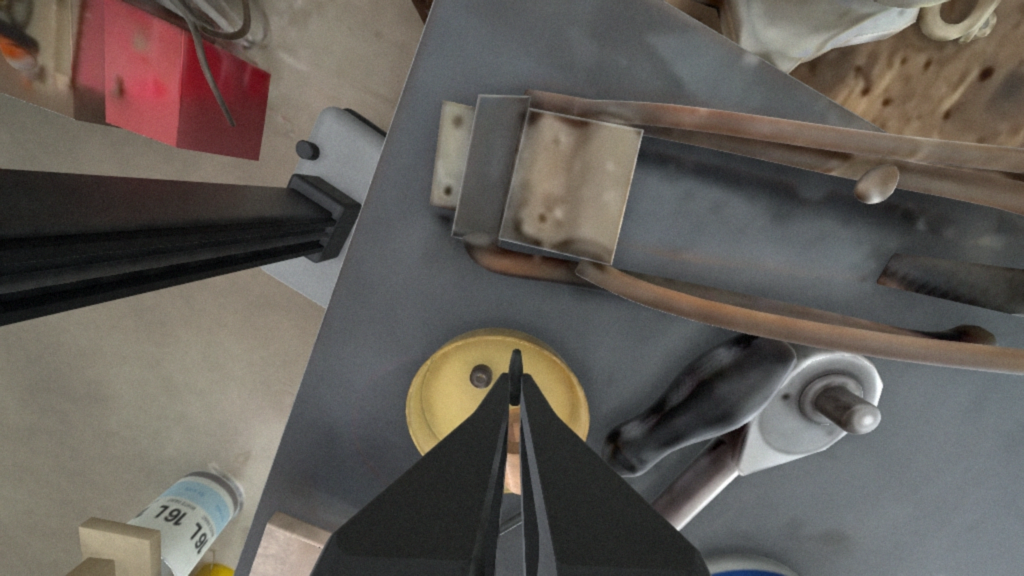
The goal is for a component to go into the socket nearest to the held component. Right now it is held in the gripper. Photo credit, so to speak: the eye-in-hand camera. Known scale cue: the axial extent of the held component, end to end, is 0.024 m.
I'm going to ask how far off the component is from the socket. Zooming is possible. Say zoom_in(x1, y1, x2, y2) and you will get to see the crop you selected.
zoom_in(450, 310, 600, 460)
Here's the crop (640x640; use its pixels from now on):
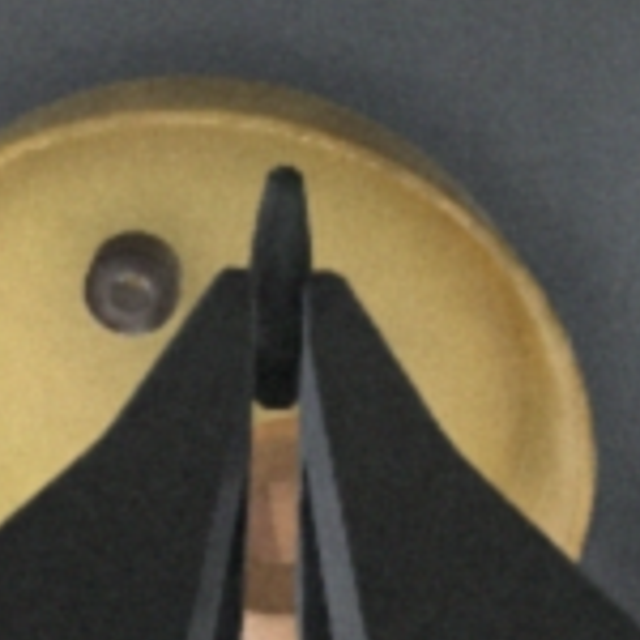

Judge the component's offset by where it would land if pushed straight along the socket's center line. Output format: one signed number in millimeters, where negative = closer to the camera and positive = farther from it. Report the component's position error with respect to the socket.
3

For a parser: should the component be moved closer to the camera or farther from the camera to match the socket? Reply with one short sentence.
It should be moved closer to the camera.

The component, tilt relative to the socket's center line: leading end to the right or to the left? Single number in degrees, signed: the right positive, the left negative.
-8

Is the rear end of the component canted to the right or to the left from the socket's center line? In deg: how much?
8° right
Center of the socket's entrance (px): [285, 520]
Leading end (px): [276, 391]
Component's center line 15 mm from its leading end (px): [280, 259]
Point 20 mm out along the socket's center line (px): [257, 363]
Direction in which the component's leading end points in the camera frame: [-0.02, 0.89, 0.46]
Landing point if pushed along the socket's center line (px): [292, 490]
